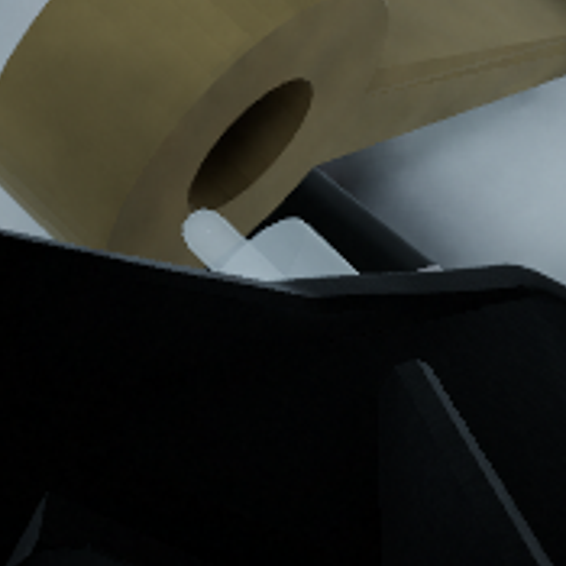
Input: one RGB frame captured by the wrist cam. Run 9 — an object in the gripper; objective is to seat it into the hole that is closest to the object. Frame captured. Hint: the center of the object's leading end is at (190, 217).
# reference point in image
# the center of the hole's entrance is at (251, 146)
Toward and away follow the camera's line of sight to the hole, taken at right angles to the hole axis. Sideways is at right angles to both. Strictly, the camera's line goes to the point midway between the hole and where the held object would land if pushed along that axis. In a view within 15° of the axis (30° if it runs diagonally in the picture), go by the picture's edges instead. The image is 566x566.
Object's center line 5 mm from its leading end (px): (229, 255)
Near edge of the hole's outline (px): (230, 124)
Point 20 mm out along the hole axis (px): (421, 302)
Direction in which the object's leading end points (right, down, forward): [-0.68, -0.58, 0.45]
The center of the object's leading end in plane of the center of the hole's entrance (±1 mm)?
Yes
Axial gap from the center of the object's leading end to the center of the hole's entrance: 0.4 mm
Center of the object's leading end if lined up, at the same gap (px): (254, 149)
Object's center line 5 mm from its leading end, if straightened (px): (231, 256)
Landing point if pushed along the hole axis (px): (187, 214)
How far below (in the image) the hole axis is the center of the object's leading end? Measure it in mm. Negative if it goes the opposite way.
7.9
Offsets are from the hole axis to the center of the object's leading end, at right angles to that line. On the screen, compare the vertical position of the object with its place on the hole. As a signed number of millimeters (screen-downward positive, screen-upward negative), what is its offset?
+7.9 mm
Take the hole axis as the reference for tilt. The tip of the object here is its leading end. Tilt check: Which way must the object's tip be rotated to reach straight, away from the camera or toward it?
The tip must be rotated 4° toward the camera.
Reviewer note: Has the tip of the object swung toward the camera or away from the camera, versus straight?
The tip has swung 4° away from the camera.
